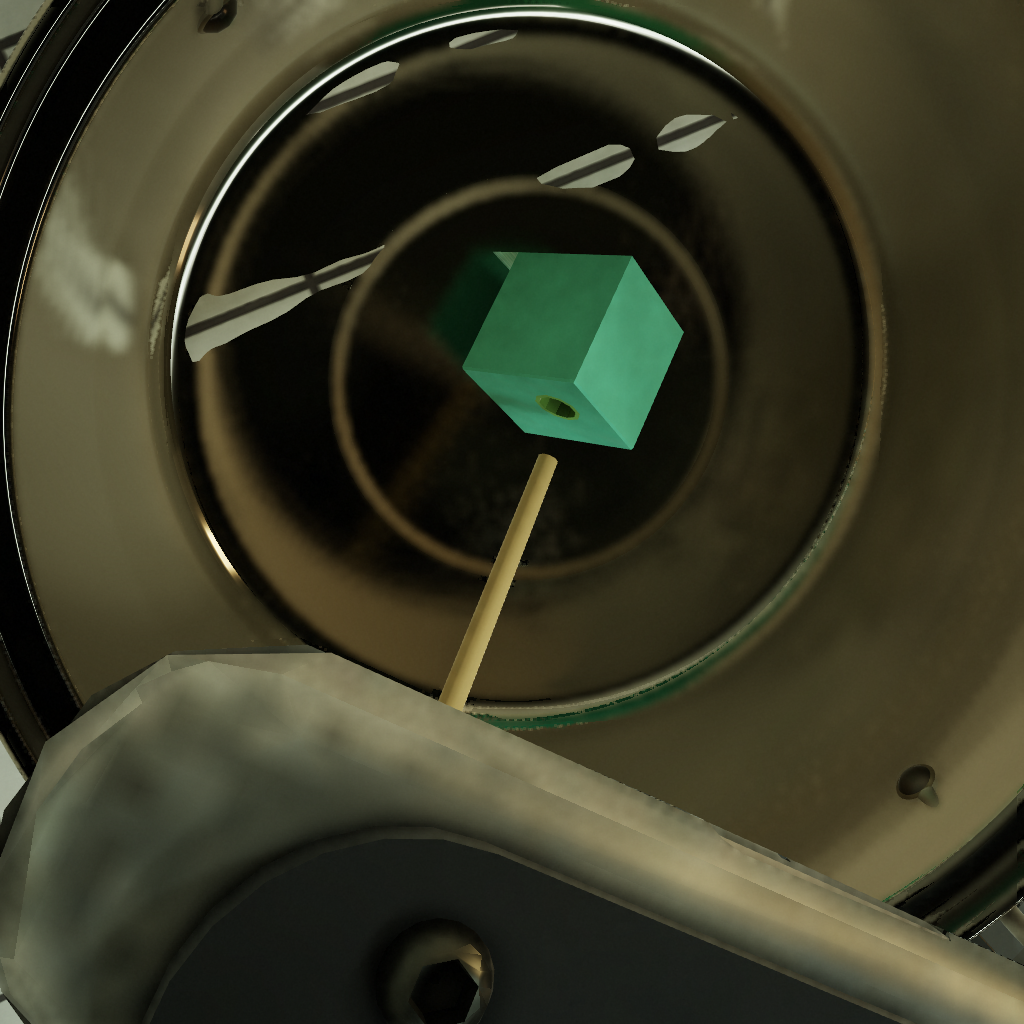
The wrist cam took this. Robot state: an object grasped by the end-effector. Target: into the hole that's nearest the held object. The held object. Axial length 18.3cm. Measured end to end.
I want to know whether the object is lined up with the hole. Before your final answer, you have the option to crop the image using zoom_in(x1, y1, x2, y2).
zoom_in(450, 360, 690, 600)
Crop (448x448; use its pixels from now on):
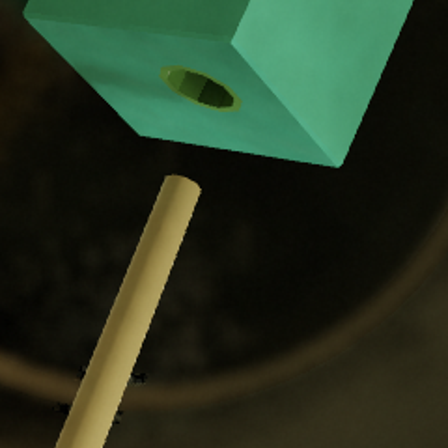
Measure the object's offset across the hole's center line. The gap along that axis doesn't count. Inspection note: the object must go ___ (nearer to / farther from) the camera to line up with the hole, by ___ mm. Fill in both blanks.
Farther from, 1 mm
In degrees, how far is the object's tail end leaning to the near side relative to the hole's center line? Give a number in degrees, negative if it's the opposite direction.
8
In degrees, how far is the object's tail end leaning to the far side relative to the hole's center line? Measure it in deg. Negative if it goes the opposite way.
-8
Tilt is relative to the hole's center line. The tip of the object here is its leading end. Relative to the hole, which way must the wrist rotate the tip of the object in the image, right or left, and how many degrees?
Right, 3 degrees
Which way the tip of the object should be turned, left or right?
It should be turned to the right.
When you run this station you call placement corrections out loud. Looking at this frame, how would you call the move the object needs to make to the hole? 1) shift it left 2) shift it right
1
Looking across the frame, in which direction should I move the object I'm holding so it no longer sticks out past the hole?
To the left.
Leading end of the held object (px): (182, 185)
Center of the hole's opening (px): (200, 88)
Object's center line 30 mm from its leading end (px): (89, 421)
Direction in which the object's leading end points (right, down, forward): [0.35, -0.86, 0.38]
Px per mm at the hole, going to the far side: 3.1
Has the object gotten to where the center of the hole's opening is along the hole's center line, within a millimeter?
No
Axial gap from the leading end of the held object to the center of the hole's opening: 1.2 cm
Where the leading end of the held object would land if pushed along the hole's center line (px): (223, 96)
